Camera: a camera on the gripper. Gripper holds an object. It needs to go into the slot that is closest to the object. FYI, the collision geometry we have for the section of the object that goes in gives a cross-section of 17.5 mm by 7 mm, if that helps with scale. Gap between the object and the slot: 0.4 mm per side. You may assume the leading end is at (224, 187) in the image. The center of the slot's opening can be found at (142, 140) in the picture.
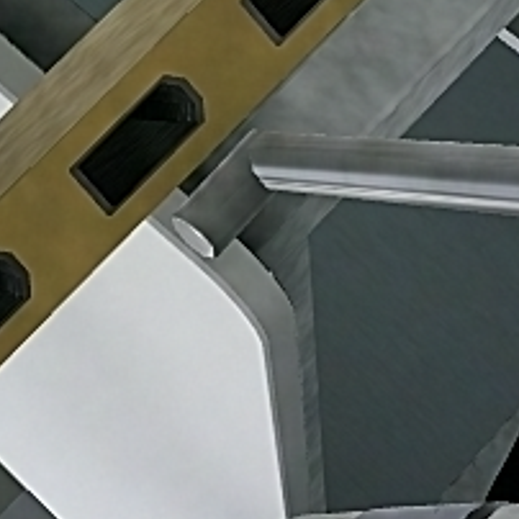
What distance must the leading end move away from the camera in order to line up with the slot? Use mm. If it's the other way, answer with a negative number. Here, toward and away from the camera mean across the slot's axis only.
-4.4
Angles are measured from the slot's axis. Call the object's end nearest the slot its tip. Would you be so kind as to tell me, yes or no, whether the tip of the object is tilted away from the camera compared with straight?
No
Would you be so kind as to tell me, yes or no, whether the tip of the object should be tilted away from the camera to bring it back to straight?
Yes
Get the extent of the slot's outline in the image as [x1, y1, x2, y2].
[81, 83, 196, 206]
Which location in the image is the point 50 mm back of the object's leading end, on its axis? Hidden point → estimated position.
(446, 212)
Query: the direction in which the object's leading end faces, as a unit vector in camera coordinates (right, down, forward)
[-0.42, 0.06, 0.91]
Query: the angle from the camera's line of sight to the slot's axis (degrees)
20°
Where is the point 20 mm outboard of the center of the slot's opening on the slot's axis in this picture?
(196, 146)
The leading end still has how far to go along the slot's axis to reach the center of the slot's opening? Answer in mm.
20.4 mm
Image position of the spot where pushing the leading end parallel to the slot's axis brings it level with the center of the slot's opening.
(167, 179)
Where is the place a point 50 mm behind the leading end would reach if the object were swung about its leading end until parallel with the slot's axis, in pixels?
(407, 215)
